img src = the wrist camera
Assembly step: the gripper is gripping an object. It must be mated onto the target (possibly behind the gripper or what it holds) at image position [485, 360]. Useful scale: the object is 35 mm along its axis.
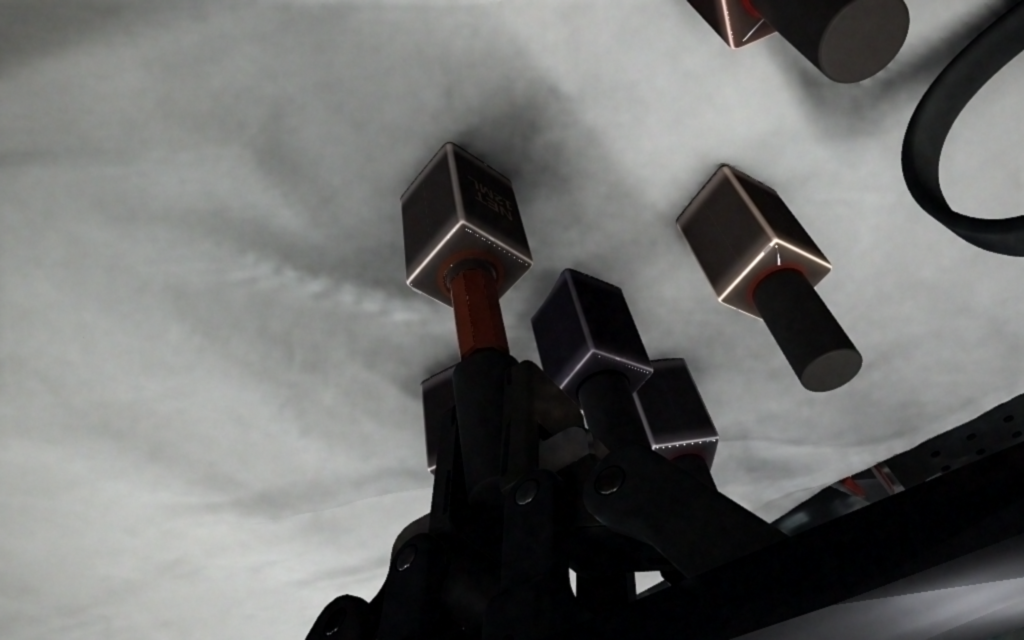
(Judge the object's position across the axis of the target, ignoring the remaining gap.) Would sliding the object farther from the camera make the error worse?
Yes
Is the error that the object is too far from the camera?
Yes
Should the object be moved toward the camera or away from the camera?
toward the camera
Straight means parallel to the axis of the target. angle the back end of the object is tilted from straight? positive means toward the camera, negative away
-3°
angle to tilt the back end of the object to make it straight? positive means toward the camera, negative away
+3°
